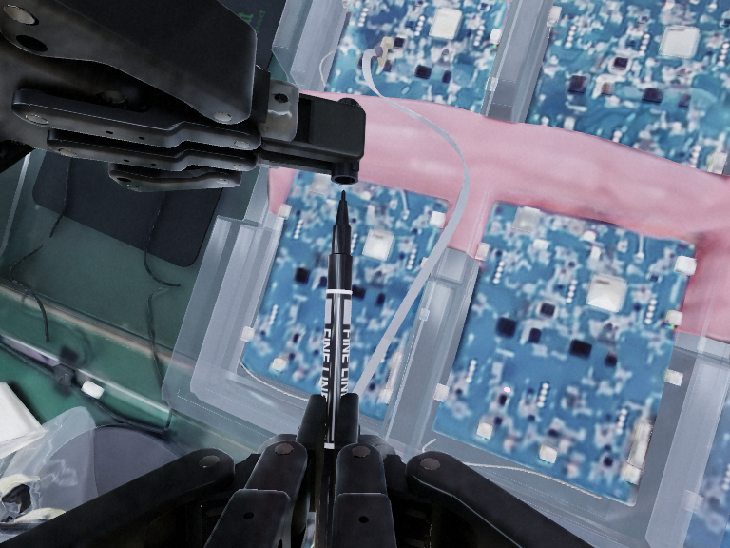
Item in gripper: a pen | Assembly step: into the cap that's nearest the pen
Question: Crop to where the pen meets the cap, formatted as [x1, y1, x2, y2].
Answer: [290, 160, 410, 280]
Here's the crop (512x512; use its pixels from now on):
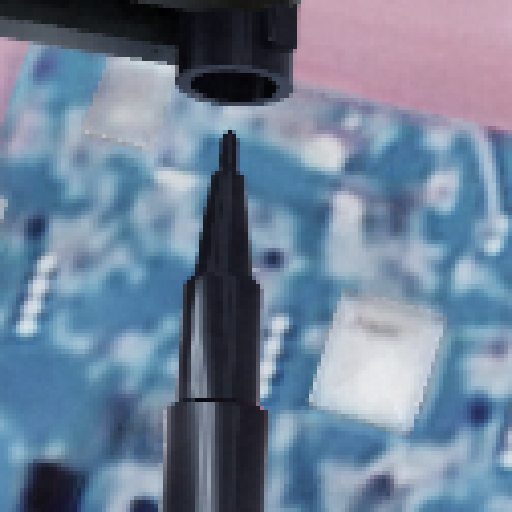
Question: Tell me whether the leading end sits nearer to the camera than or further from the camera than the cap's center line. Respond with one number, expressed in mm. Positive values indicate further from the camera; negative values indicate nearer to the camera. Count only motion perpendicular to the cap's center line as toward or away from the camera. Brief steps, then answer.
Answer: Leading end at (230, 130), cap at (234, 85)
Gap along the axis ≈ 3.7 mm
Pushed straight in, it lands at (232, 92)
Its miss has a component of 6.7 px further from the camera
Scale that way ≈ 3.74 px/mm
Offset = 6.7 / 3.74 = 1.8 mm
So: 1.8
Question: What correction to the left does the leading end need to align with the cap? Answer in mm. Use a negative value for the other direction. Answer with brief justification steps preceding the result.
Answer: Leading end at (230, 130), cap at (234, 85)
Gap along the axis ≈ 3.7 mm
Pushed straight in, it lands at (232, 92)
Its miss has a component of 1.4 px to the left
Scale that way ≈ 10.81 px/mm
Offset = 1.4 / 10.81 = 0.1 mm
So: -0.1
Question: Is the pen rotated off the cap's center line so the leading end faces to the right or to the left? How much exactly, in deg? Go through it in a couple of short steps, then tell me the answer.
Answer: Leading end at (230, 130)
30 mm back along its center line: (215, 449)
If it were straight, that would be at (210, 448)
The difference has a component of 4.2 px to the right
At about 11.03 px/mm, that's 4.2 / 11.03 = 0.4 mm
Its rear end leans asin(0.4 / 30) = 1° that way, so its leading end points to the left
So: Left, 1°
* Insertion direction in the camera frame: [0.05, -0.99, 0.13]
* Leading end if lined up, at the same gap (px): (231, 123)
